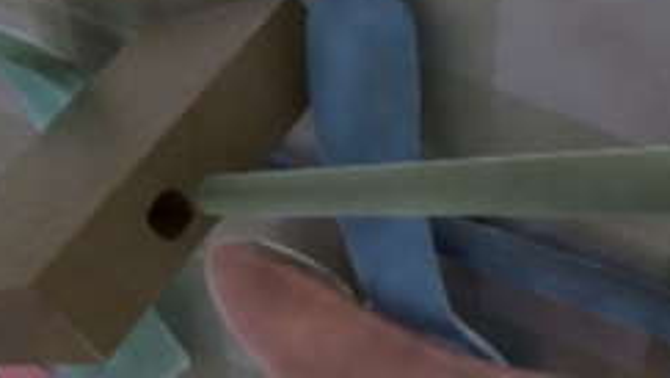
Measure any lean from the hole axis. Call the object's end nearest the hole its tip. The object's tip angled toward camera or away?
away
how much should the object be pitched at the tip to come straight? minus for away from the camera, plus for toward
+3°
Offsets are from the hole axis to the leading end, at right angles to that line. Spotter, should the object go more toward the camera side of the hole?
Yes
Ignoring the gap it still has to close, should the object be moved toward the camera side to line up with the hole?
Yes
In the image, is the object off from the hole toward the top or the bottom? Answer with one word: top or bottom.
top
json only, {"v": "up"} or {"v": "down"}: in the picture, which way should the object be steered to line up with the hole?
{"v": "down"}
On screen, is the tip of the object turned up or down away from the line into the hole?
up
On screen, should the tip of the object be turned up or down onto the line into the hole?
down
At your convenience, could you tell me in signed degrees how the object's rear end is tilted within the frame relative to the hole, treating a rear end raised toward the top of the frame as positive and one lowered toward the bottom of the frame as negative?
-3°
